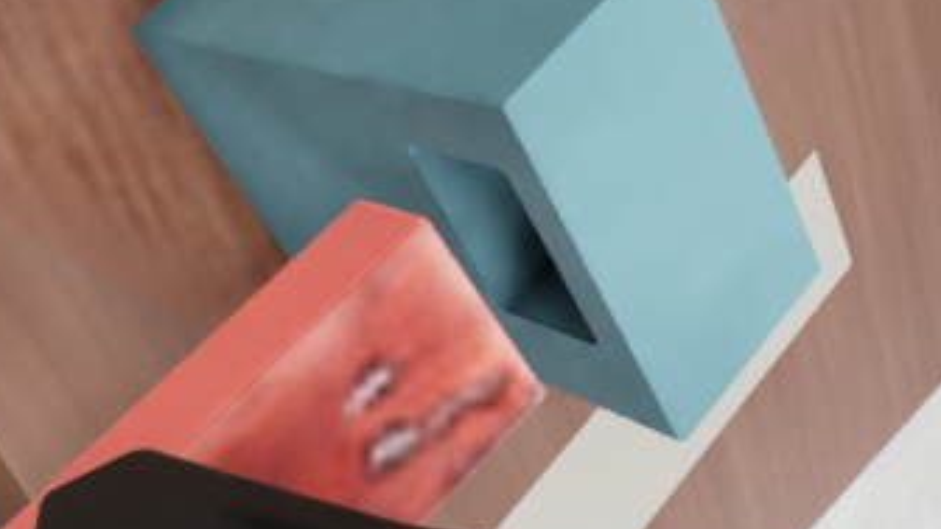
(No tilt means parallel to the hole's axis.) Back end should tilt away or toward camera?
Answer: toward

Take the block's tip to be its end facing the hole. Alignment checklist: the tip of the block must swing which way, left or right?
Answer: left

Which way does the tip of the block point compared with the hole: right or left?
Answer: Right

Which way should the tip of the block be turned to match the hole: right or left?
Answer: Left

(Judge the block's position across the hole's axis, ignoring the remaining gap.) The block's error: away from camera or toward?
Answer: Toward the camera.

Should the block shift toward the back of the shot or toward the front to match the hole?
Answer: Toward the back
